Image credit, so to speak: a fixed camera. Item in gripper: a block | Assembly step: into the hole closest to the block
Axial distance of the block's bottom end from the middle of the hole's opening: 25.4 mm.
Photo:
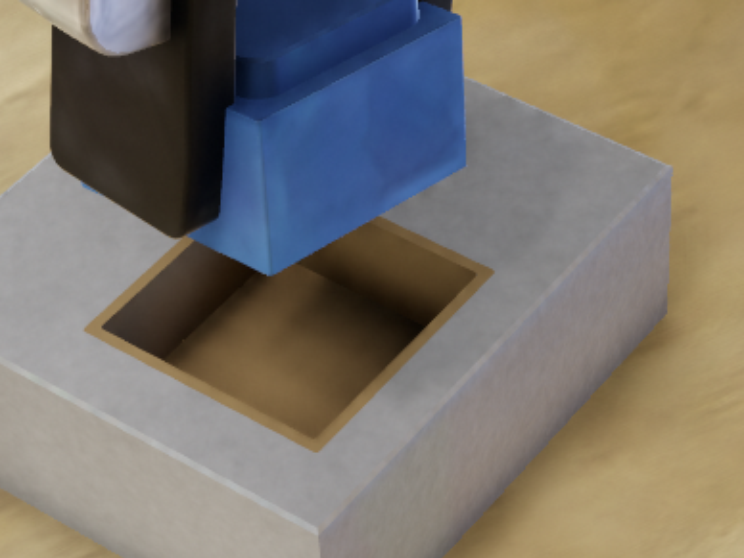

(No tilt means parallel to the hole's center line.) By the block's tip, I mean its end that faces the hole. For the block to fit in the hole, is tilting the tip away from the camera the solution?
Yes
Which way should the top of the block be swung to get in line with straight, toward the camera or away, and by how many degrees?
Toward the camera, 13°
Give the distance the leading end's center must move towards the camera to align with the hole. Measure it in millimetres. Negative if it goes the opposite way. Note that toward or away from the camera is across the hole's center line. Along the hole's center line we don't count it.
-5.2
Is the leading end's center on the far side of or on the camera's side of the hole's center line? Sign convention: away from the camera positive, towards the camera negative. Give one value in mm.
-5.2
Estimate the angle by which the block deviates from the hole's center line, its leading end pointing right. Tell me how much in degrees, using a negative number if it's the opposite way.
-1
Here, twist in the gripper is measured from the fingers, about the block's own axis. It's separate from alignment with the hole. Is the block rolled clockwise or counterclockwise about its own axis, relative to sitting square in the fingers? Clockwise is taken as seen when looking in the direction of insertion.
clockwise
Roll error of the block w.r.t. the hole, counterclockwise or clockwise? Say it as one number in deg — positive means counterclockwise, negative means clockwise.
-7
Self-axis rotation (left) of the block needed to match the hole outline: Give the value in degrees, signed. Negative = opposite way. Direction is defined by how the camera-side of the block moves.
-7
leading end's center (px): [273, 176]
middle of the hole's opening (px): [289, 300]
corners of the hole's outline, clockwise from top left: [99, 327], [267, 173], [478, 273], [314, 440]
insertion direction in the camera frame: [0.07, 0.66, 0.74]
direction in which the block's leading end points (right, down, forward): [0.06, 0.82, 0.57]
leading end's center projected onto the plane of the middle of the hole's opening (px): [290, 330]
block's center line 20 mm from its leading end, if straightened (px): [259, 41]
